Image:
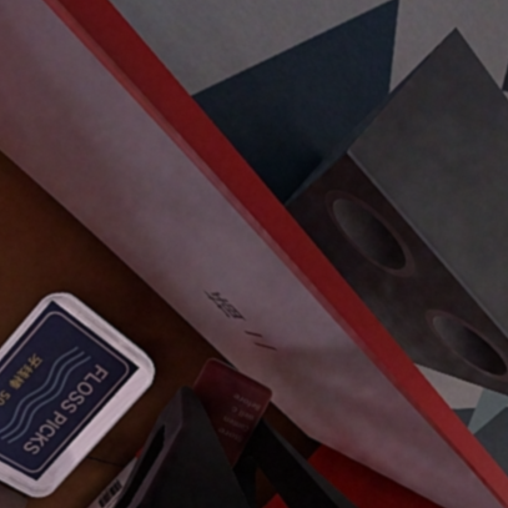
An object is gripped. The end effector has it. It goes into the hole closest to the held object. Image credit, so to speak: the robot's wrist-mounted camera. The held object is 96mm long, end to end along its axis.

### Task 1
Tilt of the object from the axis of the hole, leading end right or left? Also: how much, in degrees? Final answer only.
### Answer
14° left
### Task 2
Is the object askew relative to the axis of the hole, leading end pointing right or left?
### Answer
Left
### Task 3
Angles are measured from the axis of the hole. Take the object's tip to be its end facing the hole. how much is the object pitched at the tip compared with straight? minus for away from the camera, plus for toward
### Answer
-4°
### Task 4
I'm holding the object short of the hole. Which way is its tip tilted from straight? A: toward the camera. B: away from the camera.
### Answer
B
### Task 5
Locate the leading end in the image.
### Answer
(242, 373)
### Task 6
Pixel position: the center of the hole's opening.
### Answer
(368, 235)
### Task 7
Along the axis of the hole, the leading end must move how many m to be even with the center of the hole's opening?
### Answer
0.054 m
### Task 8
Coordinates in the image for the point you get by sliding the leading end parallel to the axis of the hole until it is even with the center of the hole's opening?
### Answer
(368, 236)
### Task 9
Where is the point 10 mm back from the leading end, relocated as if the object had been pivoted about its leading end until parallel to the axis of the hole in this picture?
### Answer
(220, 397)
